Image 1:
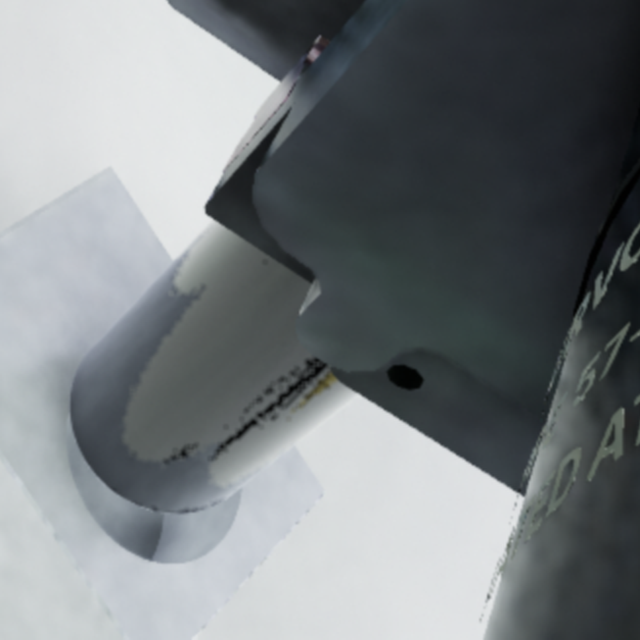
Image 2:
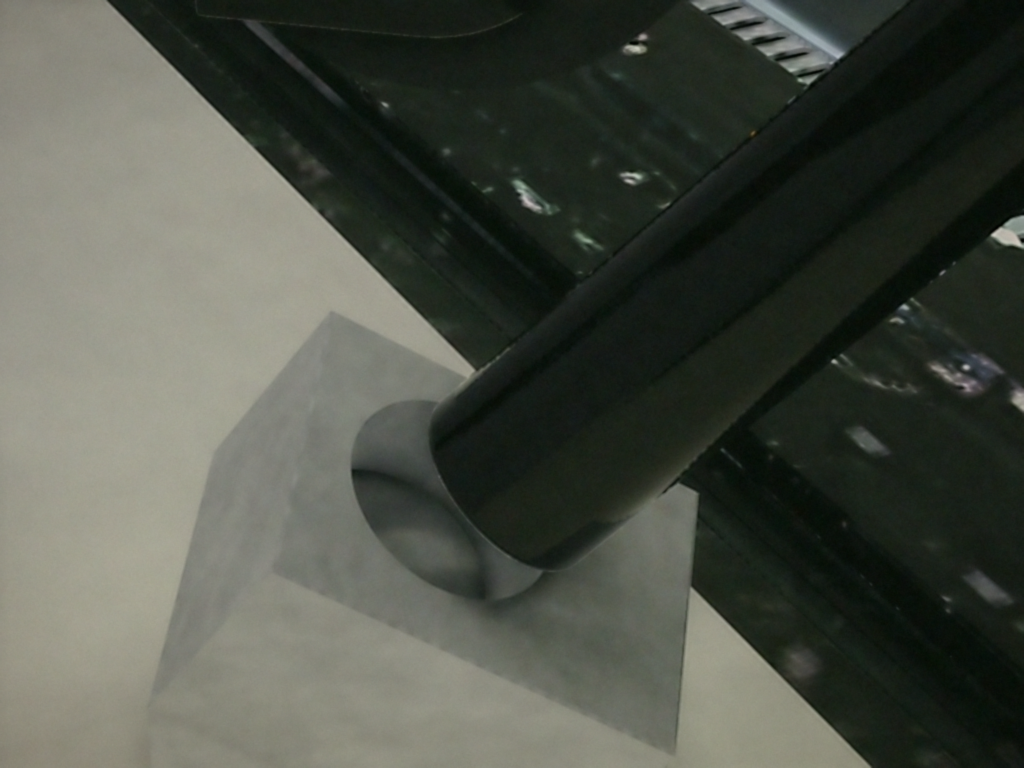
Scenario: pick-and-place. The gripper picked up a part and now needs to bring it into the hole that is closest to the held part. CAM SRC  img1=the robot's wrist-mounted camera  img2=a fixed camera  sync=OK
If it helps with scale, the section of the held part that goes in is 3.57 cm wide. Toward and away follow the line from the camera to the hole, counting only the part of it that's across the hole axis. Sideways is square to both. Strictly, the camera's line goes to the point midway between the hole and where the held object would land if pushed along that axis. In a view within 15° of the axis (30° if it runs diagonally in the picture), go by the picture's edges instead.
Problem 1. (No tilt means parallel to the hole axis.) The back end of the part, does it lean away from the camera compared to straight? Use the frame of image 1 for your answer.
No
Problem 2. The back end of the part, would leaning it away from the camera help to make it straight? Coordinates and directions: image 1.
Yes
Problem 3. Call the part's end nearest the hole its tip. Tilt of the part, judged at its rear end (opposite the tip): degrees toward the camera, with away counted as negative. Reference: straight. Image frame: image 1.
14°
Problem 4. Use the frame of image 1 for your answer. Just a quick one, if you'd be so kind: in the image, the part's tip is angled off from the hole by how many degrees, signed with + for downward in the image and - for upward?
+9°
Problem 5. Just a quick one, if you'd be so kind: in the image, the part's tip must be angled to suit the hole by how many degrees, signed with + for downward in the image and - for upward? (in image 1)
-9°
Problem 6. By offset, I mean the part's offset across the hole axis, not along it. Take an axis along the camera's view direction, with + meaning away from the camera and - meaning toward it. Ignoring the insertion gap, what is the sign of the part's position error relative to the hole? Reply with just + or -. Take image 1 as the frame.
-
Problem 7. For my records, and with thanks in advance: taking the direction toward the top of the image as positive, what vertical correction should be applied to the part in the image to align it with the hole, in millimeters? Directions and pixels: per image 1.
-5.2 mm
